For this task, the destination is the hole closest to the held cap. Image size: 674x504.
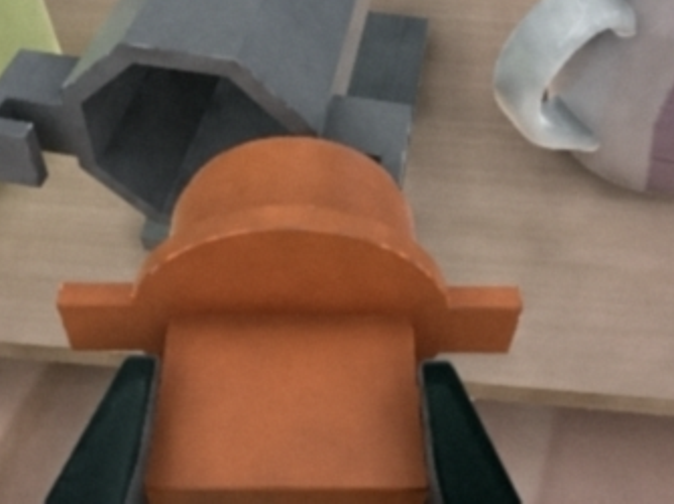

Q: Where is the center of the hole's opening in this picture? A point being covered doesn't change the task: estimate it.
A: [190, 151]
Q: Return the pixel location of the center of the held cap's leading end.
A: [293, 213]
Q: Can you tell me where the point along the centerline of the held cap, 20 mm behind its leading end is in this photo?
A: [291, 318]
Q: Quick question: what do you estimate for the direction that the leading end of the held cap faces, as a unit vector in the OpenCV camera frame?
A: [0.00, -0.68, 0.74]
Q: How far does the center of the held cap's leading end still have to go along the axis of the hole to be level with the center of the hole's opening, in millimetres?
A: 14.8 mm
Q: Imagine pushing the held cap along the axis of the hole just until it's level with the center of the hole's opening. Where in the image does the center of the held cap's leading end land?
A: [311, 149]
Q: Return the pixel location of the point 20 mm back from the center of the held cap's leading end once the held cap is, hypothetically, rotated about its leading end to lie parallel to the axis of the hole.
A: [263, 317]
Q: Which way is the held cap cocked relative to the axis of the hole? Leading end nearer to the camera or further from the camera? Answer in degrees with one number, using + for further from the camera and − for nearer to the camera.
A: 4
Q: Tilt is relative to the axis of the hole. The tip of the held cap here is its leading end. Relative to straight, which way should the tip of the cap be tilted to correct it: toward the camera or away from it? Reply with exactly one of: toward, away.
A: toward
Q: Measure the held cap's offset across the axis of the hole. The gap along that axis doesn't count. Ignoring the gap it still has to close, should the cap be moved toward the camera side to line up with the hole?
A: No
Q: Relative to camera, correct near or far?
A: Far
